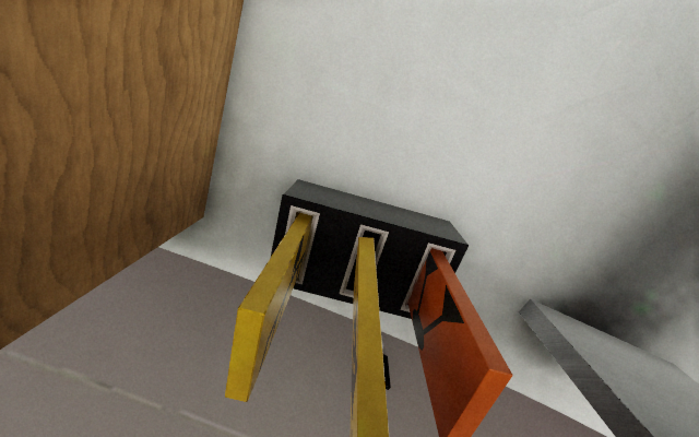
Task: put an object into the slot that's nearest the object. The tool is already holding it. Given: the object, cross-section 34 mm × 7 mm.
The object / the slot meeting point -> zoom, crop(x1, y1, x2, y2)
crop(100, 57, 480, 437)
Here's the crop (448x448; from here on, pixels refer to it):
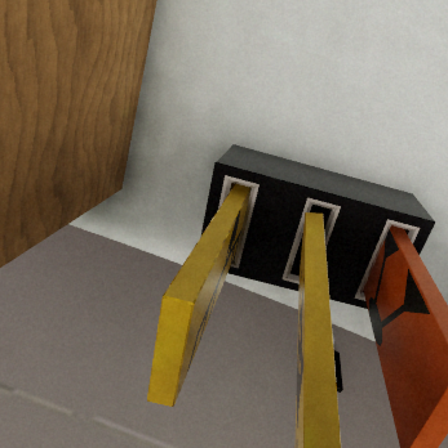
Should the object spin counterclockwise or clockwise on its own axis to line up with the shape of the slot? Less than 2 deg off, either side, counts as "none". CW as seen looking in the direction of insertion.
Clockwise
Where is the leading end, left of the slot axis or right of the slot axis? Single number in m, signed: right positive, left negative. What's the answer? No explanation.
0.000
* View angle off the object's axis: 40 deg
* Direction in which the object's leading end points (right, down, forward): [0.03, -0.51, 0.86]
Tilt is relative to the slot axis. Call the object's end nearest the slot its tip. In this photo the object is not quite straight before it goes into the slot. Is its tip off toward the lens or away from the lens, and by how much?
Toward the lens, 10°
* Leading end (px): [310, 246]
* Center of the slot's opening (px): [309, 244]
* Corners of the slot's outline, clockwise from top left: [310, 202], [334, 209], [309, 283], [287, 277]
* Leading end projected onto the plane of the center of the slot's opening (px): [310, 240]
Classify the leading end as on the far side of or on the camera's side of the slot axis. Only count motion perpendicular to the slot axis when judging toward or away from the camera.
Camera's side
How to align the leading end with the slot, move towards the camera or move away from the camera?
Away
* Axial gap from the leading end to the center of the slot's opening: 0.005 m
